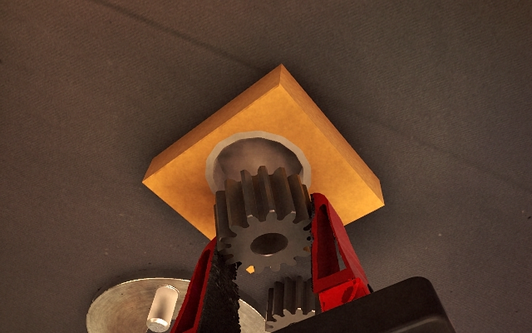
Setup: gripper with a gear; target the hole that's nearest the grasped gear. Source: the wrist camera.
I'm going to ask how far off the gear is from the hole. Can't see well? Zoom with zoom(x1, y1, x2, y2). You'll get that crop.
zoom(160, 100, 340, 280)
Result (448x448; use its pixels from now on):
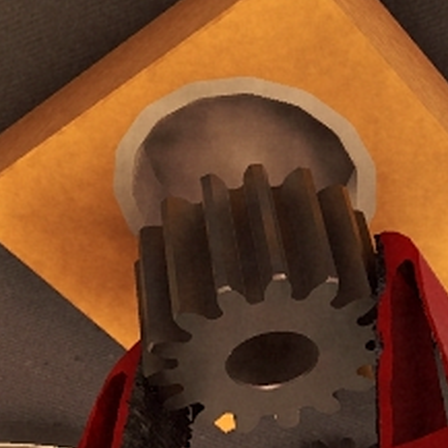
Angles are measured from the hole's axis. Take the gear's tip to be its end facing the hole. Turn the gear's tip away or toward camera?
away
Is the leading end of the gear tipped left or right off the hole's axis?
left
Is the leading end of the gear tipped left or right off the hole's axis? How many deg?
13 deg left
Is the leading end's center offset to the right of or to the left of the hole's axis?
right
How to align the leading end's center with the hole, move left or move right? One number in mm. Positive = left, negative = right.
2.6
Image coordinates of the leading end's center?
(251, 247)
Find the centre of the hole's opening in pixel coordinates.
(244, 190)
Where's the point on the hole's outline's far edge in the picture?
(233, 275)
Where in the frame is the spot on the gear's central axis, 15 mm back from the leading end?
(263, 312)
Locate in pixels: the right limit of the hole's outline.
(358, 205)
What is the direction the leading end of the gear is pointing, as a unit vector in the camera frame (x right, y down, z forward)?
[-0.15, -0.69, 0.71]
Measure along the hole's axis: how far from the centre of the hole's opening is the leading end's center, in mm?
16.7 mm
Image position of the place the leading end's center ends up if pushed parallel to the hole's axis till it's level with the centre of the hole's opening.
(258, 190)
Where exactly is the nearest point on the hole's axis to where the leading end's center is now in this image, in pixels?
(236, 246)
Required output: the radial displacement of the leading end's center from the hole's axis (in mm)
2.6
